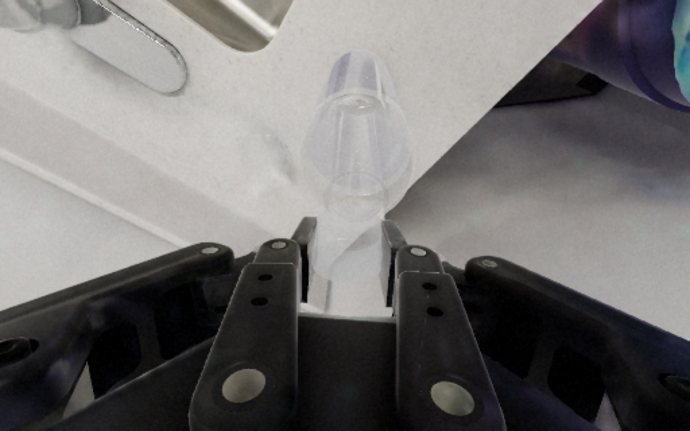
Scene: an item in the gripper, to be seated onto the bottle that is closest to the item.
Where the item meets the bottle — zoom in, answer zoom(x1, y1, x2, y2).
zoom(270, 130, 440, 300)
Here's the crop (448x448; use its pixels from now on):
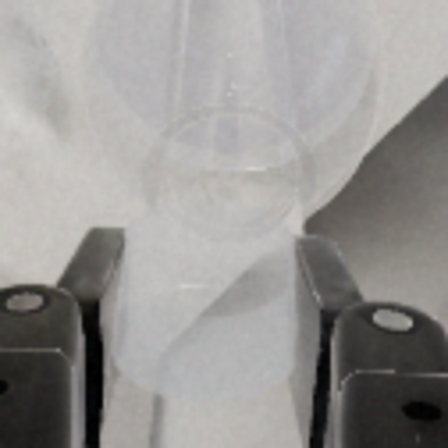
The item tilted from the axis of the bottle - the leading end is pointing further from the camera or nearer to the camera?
Nearer
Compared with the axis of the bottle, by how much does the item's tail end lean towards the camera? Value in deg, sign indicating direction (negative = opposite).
-11
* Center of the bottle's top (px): (229, 187)
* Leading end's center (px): (207, 261)
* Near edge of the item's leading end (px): (209, 195)
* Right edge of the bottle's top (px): (318, 191)
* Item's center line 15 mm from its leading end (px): (204, 335)
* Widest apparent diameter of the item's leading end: 182 px
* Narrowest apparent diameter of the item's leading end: 121 px
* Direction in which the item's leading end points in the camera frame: [0.04, -0.71, 0.70]
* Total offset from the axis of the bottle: 3.2 mm
